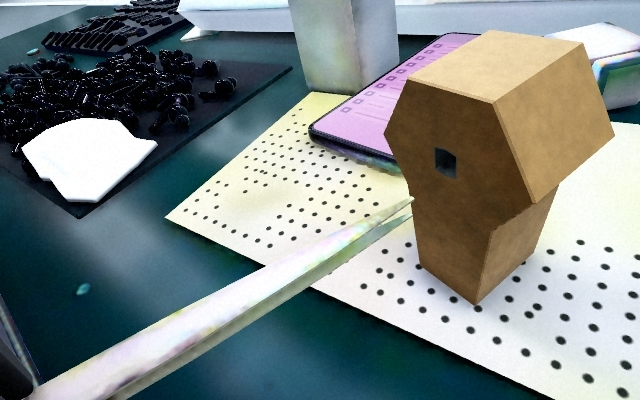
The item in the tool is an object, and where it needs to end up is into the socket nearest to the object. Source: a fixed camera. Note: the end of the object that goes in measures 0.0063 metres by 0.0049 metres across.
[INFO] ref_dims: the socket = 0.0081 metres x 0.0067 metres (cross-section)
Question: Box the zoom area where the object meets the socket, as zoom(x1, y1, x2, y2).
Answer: zoom(330, 140, 510, 320)
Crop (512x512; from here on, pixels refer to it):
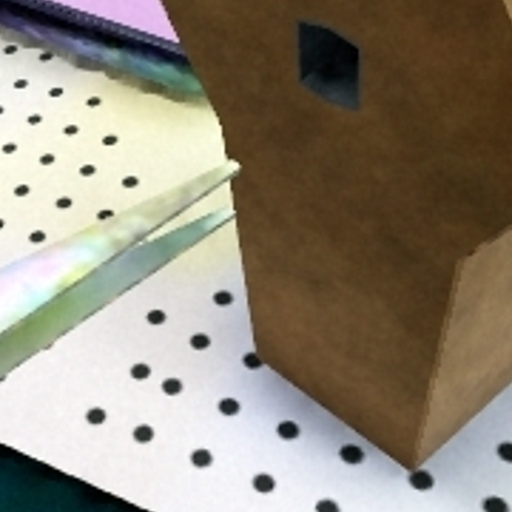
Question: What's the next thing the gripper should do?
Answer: Swing the object's tail end 6° down in the image and 8° farther from the camera, pivoting on its leading end. Shift the object 4.3 mm up in the image and 6.3 mm closer to the camera. Then slide it straight in.
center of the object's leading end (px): [233, 188]
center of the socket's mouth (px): [328, 65]
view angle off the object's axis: 53°
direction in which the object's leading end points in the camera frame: [0.82, -0.39, 0.43]
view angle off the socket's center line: 53°
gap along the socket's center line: 12.2 mm
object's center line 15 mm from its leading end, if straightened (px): [114, 275]
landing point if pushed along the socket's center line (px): [322, 124]
